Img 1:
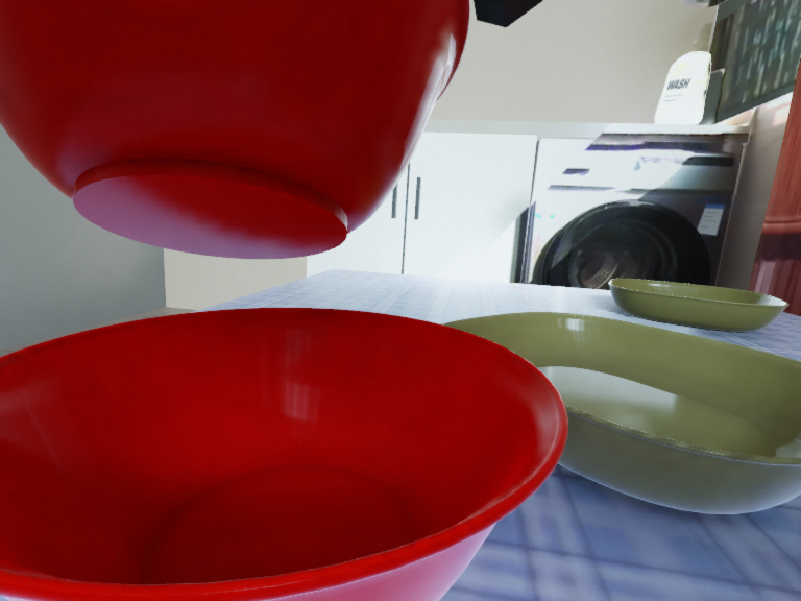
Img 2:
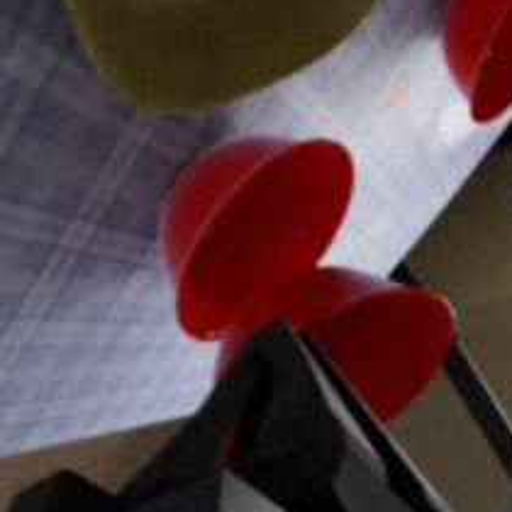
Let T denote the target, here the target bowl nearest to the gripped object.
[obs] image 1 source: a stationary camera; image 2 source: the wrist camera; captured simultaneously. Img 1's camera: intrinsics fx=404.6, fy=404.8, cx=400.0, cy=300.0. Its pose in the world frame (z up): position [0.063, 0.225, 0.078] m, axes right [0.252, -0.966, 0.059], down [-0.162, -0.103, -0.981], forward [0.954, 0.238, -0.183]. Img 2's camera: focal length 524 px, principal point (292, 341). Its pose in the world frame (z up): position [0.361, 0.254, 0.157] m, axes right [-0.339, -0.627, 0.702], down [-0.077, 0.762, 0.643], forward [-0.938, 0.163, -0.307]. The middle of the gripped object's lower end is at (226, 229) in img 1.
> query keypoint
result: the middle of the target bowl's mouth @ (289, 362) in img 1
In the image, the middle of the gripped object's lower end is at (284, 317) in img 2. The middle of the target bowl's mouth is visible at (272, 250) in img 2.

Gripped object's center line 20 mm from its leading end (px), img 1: (231, 146)
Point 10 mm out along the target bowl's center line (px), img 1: (289, 317)
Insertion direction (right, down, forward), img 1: [-0.06, 0.98, 0.18]
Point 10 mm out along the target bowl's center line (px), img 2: (287, 263)
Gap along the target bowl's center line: 27.2 mm
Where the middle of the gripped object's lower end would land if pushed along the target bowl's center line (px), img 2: (243, 280)
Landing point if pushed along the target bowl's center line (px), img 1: (228, 344)
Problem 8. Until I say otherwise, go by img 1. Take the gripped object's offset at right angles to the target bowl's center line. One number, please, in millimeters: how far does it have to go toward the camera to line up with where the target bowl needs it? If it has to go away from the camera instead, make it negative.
+14.8 mm
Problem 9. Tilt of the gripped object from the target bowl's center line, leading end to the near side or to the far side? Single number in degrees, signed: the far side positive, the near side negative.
-19
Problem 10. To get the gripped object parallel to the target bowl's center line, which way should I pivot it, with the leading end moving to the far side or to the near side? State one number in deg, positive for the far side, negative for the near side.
19
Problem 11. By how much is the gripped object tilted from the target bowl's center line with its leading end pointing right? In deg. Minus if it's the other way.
-3
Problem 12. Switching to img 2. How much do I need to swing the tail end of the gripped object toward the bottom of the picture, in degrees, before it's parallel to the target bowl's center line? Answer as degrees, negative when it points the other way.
-10
